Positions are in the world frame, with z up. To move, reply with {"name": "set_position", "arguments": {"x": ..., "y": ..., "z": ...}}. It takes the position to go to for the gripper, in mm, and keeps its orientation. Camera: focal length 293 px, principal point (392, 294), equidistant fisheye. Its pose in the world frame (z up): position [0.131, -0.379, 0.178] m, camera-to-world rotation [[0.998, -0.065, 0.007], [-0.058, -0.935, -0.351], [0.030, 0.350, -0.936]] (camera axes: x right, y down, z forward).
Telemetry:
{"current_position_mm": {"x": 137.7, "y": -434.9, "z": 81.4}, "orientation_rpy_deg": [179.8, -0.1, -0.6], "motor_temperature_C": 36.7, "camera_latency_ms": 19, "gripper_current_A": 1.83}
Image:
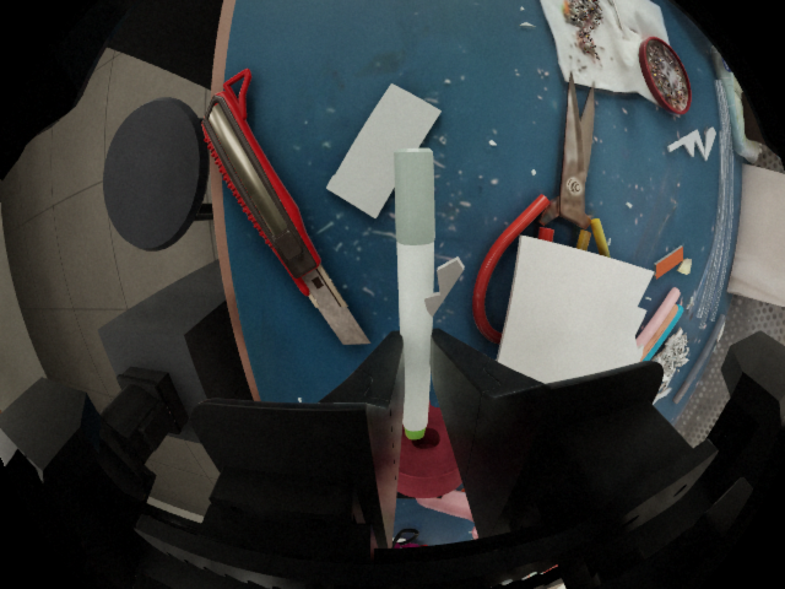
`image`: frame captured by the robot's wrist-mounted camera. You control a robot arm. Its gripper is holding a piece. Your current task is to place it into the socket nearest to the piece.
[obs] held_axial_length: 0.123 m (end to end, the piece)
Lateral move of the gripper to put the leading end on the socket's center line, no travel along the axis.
{"name": "set_position", "arguments": {"x": 143.0, "y": -434.9, "z": 81.7}}
